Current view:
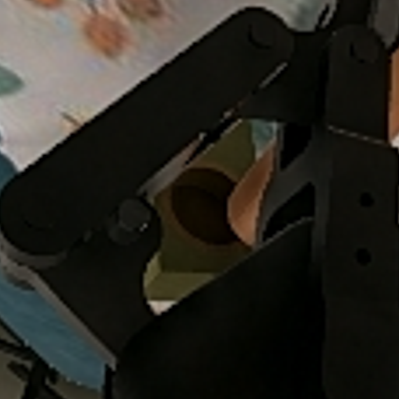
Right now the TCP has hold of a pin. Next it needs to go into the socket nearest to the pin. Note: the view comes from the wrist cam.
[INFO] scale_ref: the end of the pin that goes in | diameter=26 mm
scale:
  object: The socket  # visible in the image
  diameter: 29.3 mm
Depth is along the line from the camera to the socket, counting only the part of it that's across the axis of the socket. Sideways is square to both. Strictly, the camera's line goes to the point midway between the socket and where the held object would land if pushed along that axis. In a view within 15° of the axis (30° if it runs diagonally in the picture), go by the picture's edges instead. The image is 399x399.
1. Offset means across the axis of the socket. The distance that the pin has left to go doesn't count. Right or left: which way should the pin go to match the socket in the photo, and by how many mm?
Left, 15.0 mm

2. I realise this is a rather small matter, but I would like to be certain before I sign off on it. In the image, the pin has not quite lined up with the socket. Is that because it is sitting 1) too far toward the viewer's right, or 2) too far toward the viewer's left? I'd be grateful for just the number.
1

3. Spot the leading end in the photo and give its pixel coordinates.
(262,218)

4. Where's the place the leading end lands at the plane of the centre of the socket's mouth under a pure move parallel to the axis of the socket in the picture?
(249,230)

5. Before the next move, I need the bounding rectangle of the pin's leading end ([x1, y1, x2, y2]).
[225, 185, 297, 253]

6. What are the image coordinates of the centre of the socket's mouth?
(211,205)

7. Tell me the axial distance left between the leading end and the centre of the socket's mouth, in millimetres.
9.4 mm

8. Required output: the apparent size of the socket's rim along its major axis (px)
89 px

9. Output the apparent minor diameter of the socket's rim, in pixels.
68 px
